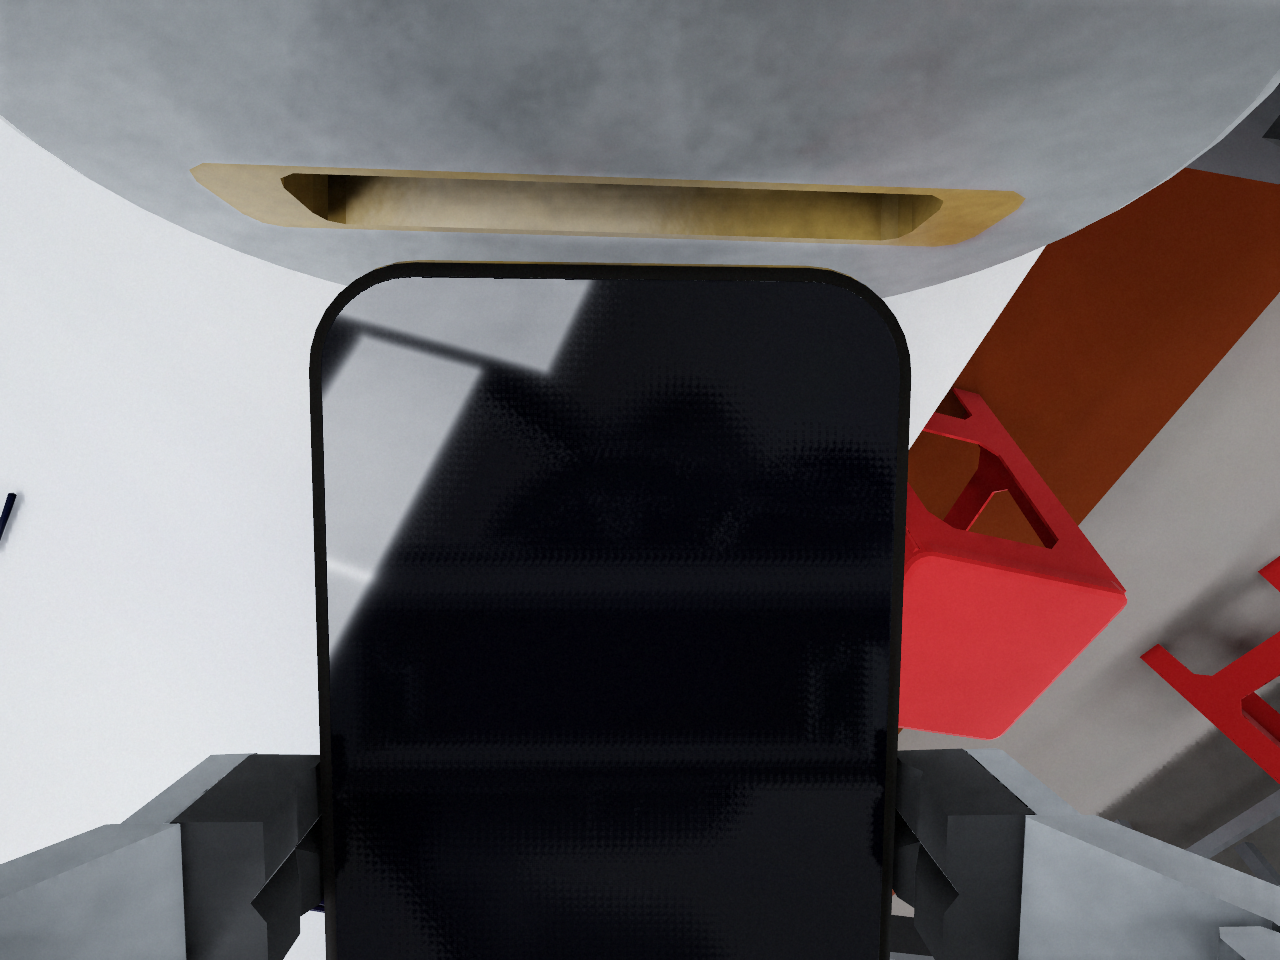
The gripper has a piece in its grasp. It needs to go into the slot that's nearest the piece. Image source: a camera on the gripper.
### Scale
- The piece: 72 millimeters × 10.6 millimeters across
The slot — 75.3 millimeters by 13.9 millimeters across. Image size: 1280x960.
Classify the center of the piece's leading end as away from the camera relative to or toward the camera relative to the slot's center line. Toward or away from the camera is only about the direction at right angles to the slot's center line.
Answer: away
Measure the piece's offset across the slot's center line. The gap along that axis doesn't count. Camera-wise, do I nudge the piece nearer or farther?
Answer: nearer
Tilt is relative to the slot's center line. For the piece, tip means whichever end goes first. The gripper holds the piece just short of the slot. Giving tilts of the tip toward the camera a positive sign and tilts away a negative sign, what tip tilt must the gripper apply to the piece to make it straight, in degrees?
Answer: -3°
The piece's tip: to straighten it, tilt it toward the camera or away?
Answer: Away, by 3°.
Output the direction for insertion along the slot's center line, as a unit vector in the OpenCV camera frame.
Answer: [0.01, -1.00, -0.01]
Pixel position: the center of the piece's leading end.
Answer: (615, 268)
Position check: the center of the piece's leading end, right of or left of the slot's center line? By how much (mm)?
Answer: 0.5 mm left
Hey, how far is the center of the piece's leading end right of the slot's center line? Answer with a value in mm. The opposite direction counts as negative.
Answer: -0.5
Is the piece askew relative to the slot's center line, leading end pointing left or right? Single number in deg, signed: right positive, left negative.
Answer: 0
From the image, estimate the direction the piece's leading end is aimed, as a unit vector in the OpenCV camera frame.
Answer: [0.01, -1.00, -0.07]
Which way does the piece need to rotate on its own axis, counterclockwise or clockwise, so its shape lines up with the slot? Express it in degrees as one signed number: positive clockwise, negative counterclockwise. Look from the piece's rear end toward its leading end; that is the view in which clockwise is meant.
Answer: 1
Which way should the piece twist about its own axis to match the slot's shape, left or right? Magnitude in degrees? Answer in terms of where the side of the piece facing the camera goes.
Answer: 1° right
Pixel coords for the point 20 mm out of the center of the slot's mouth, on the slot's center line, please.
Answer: (617, 377)
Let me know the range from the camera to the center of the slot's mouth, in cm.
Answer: 8.2 cm
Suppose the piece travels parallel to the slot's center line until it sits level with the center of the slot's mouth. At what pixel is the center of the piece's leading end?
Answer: (615, 215)
